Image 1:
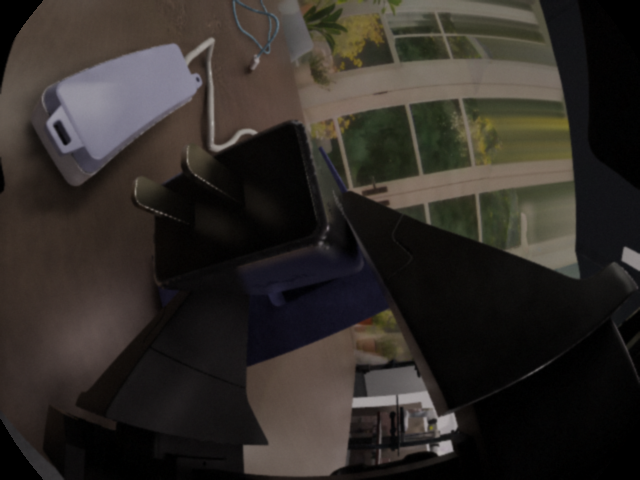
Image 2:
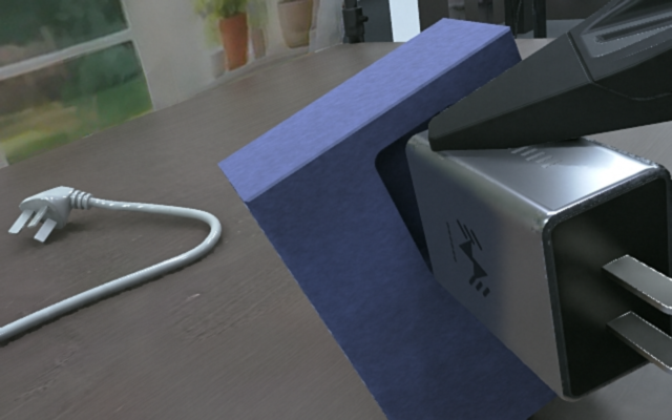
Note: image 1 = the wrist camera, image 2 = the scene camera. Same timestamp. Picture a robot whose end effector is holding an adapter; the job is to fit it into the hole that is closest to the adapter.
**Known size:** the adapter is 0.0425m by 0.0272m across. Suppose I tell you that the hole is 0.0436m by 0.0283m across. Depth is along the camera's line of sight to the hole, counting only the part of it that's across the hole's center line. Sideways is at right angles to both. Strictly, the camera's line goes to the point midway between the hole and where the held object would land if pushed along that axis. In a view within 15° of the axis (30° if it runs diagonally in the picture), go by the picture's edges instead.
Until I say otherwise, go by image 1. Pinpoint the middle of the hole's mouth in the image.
(303, 258)

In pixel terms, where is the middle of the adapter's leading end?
(302, 250)

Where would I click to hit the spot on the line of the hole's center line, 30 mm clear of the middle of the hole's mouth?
(274, 246)

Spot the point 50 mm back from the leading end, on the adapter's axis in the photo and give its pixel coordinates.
(221, 208)

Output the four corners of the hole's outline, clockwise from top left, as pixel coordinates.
(252, 252), (334, 207), (364, 265), (274, 308)

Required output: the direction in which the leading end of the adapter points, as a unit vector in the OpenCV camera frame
[0.27, 0.21, 0.94]

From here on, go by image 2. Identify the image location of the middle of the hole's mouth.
(446, 193)

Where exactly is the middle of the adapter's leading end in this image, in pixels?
(466, 196)

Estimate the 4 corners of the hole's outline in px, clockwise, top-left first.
(369, 157), (459, 97), (513, 225), (435, 281)

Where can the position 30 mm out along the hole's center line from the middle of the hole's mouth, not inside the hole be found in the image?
(512, 233)

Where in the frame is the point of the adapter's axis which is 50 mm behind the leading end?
(608, 287)

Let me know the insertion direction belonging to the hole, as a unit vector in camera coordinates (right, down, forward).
[-0.35, -0.33, 0.88]

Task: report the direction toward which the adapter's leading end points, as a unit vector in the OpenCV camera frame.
[-0.34, -0.35, 0.87]

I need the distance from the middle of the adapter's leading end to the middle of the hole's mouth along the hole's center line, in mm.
12.6 mm

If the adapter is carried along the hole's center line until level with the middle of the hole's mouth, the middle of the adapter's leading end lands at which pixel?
(442, 181)

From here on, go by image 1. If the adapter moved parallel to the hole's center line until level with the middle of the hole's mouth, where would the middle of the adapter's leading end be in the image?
(312, 254)

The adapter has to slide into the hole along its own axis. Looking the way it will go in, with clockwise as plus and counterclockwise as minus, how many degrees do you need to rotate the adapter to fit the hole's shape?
-12°

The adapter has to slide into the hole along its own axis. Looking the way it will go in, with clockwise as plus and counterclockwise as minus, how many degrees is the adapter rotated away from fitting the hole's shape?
+12°

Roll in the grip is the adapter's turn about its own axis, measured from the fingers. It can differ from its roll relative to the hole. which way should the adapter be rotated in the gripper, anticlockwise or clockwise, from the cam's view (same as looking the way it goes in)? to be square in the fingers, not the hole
anticlockwise

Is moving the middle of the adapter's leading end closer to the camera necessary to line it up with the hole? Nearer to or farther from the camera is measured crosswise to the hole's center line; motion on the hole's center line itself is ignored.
No

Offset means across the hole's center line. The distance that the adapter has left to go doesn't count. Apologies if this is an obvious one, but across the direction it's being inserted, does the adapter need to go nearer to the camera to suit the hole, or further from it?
further

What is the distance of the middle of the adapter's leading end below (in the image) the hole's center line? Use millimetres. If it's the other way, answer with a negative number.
-2.9

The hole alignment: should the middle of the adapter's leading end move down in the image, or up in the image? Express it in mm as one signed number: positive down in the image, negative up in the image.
2.9

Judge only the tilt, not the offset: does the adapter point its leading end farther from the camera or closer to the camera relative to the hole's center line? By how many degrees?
Closer, 1 degree
